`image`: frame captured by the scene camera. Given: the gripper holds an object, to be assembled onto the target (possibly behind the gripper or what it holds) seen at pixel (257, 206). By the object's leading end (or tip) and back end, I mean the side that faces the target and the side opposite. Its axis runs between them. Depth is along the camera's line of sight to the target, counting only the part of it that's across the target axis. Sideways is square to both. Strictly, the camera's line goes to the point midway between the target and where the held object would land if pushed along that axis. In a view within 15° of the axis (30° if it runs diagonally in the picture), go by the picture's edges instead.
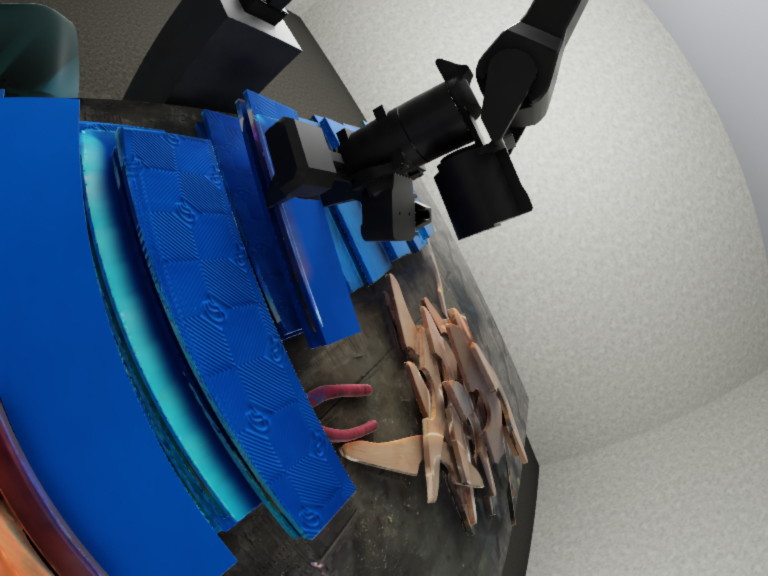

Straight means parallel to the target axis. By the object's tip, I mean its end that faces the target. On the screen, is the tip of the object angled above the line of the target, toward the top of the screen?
Yes
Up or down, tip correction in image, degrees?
Down 6°
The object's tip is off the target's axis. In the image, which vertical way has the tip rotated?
Up
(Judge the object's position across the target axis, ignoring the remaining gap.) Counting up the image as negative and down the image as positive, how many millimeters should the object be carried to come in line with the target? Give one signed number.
-27.6 mm
